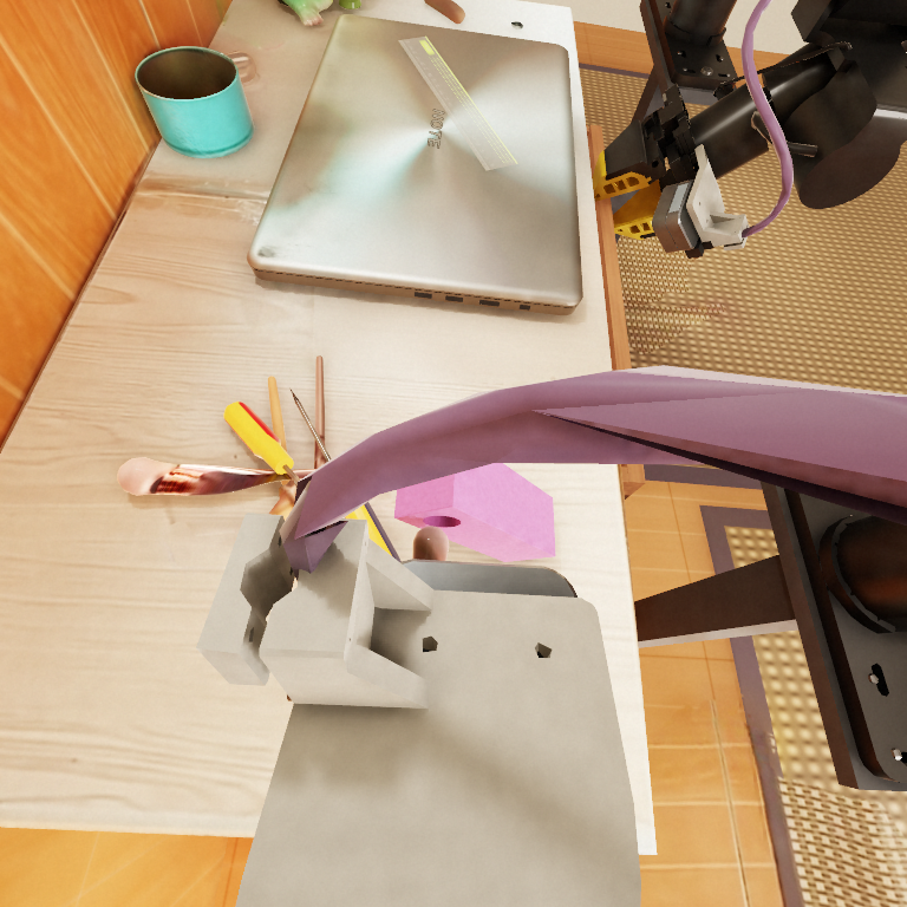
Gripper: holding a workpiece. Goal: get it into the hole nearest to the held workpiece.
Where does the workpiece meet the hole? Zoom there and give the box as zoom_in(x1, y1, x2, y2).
zoom_in(370, 450, 490, 570)
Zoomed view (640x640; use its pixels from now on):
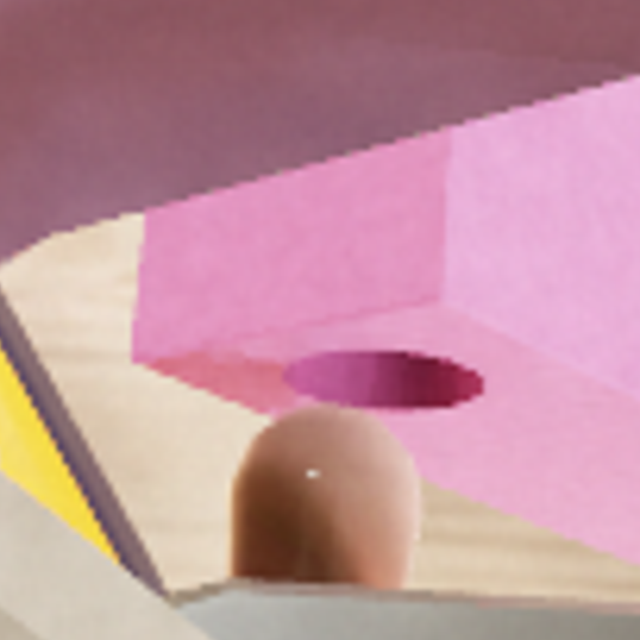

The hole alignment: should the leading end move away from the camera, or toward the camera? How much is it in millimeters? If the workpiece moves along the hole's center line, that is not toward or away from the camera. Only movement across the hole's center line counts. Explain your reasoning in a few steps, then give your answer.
Leading end at [331, 411], hole at [383, 381]
Gap along the axis ≈ 2.8 mm
Pushed straight in, it lands at [333, 378]
Its miss has a component of 0.0 px toward the camera
Scale that way ≈ 3.58 px/mm
Offset = 0.0 / 3.58 = 0.0 mm
So: 0.0 mm

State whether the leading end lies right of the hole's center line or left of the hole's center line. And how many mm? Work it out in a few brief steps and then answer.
Leading end at [331, 411], hole at [383, 381]
Gap along the axis ≈ 2.8 mm
Pushed straight in, it lands at [333, 378]
Its miss has a component of 50.4 px left
Scale that way ≈ 12.05 px/mm
Offset = 50.4 / 12.05 = 4.2 mm
So: left, 4.2 mm

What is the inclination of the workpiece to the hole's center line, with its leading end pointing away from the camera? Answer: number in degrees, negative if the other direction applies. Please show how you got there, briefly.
If it were straight, the workpiece would be seen about 74° from end-on
It's seen about 67° from end-on
Its tail end leans 74 - 67 = 7° toward the camera, so its leading end points away from the camera
So: +7
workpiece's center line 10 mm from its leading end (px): [324, 527]
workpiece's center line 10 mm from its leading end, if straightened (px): [322, 531]
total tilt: 7 degrees
